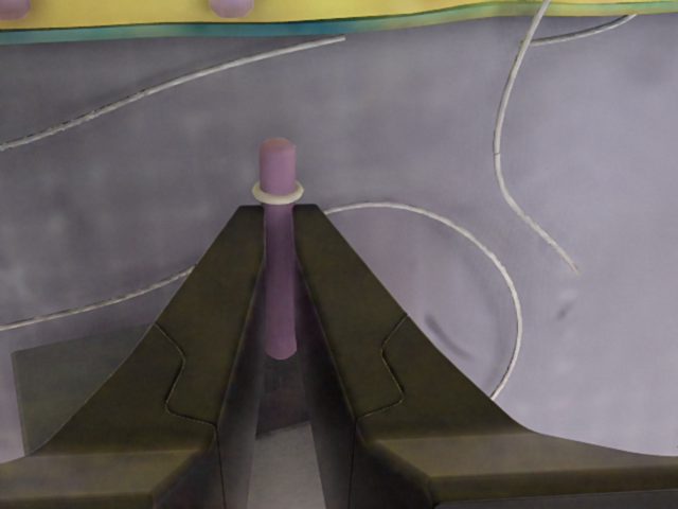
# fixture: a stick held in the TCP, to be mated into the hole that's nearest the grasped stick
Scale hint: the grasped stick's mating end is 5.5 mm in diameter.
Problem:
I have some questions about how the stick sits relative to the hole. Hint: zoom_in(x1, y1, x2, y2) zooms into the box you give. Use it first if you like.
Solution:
zoom_in(140, 150, 430, 440)
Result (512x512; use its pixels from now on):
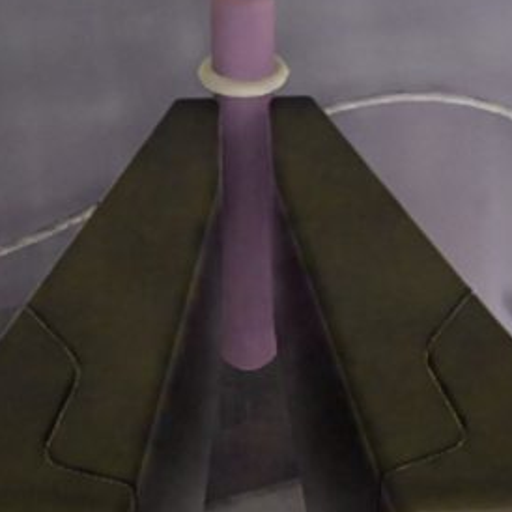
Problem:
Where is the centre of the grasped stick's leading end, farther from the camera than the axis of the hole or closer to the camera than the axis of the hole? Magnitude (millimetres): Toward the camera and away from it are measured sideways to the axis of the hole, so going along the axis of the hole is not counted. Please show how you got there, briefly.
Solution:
Leading end at (248,357), hole at (209,408)
Gap along the axis ≈ 4.4 mm
Pushed straight in, it lands at (250,394)
Its miss has a component of 12.0 px farther from the camera
Scale that way ≈ 5.45 px/mm
Offset = 12.0 / 5.45 = 2.2 mm
Final answer: 2.2 mm farther
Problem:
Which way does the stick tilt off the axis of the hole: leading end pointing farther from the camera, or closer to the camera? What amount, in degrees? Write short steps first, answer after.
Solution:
If it were straight, the stick would be seen about 59° from end-on
It's seen about 52° from end-on
Its rear end leans 59 - 52 = 7° closer to the camera, so its leading end points farther from the camera
Final answer: 7° farther
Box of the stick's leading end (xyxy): [221, 340, 276, 374]
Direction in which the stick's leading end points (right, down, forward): [-0.02, 0.86, 0.51]
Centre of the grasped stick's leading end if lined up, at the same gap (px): (207,371)
